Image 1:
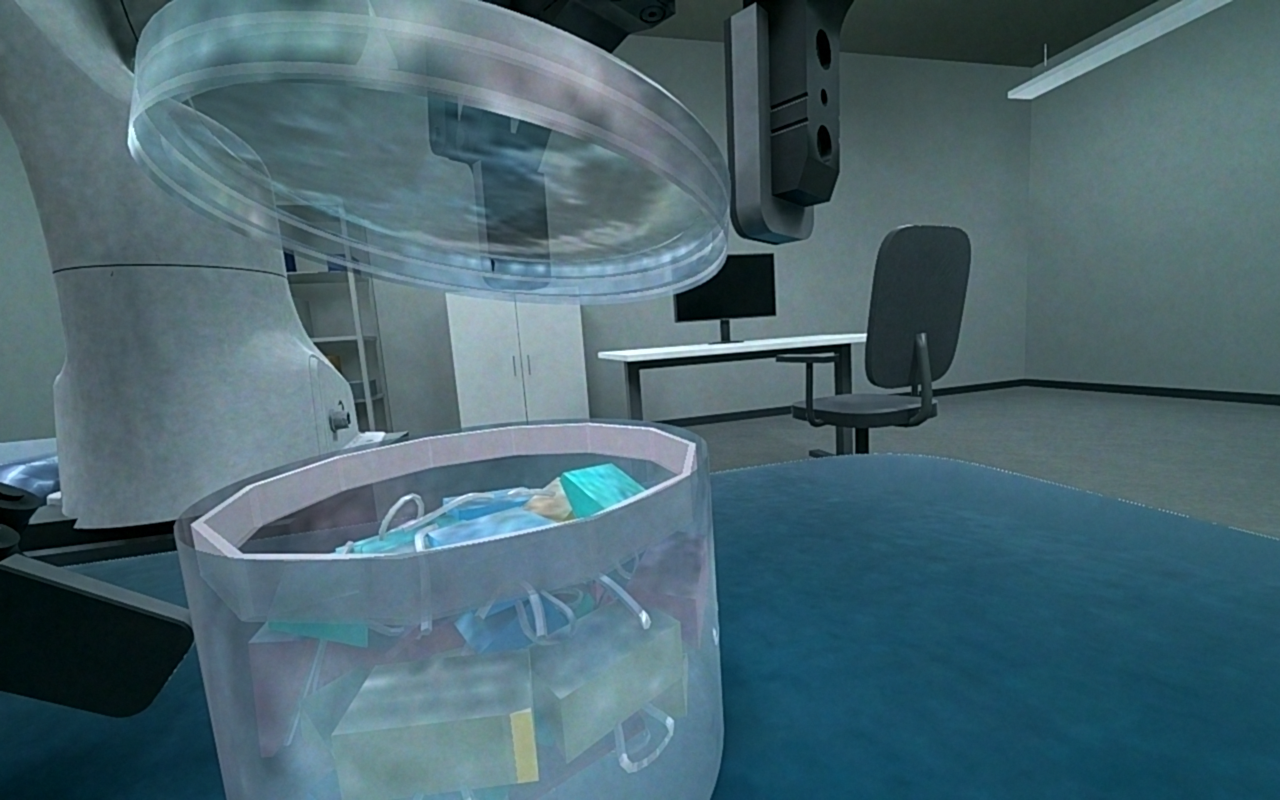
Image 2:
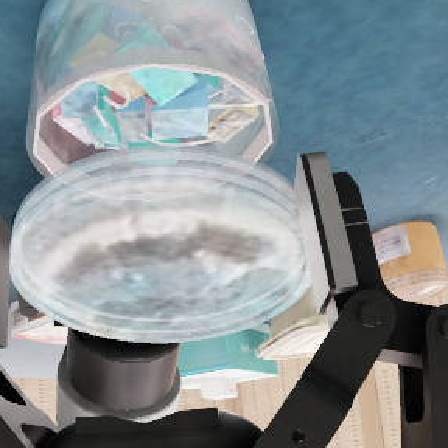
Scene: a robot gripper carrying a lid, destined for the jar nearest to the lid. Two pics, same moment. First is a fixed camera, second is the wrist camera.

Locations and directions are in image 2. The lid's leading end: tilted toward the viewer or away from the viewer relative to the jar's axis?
Away
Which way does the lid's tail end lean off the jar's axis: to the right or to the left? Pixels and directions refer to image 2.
Left
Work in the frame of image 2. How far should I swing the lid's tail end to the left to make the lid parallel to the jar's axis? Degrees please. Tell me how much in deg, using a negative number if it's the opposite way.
-2.3
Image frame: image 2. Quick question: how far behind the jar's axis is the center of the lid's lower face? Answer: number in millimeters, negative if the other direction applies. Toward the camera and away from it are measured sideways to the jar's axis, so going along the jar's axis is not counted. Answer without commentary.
-4
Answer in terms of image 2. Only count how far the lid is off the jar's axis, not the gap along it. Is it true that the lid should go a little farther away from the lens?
Yes
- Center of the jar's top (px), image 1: [481, 463]
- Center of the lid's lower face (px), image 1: [479, 247]
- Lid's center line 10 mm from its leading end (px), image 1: [482, 200]
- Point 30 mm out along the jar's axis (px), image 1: [465, 323]
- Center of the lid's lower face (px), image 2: [163, 251]
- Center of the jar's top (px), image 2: [153, 146]
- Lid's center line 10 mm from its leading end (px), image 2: [164, 276]
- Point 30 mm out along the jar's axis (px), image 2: [158, 216]
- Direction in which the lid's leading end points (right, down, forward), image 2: [-0.02, -0.80, 0.60]
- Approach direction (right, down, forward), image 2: [-0.06, -0.90, 0.43]
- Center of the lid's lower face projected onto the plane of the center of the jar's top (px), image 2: [156, 139]
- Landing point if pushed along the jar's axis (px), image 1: [502, 460]
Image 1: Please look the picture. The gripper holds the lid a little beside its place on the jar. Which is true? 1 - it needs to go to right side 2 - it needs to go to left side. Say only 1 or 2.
2
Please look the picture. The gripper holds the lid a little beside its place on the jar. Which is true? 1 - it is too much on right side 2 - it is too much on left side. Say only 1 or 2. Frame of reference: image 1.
1
